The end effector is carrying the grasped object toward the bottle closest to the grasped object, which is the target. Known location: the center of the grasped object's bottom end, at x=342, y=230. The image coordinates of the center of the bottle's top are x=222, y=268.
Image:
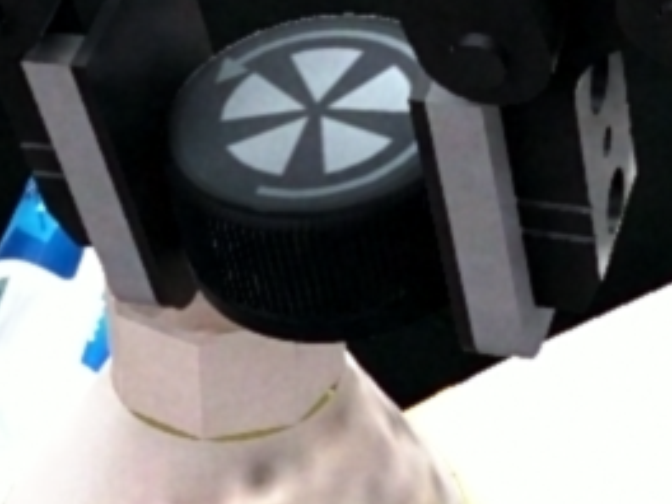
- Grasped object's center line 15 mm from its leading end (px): x=317, y=118
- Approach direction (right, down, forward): [0.04, 0.84, 0.55]
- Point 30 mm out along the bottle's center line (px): x=211, y=24
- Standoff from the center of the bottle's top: 9 mm
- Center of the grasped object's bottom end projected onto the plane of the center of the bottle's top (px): x=343, y=301
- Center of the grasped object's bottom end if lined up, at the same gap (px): x=219, y=198
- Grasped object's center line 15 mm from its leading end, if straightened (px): x=341, y=105
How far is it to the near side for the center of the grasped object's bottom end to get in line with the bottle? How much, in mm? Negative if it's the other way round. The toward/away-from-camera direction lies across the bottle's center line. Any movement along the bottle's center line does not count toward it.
-6
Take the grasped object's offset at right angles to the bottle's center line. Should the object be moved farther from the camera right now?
Yes
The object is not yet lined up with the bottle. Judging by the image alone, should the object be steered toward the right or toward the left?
Toward the left
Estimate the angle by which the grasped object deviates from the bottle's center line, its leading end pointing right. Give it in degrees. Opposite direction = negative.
9
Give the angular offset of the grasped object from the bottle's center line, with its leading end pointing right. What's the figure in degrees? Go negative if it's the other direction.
9
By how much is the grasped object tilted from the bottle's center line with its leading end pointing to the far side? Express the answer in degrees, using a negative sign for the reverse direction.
7
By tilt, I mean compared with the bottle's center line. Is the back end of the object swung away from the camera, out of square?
No
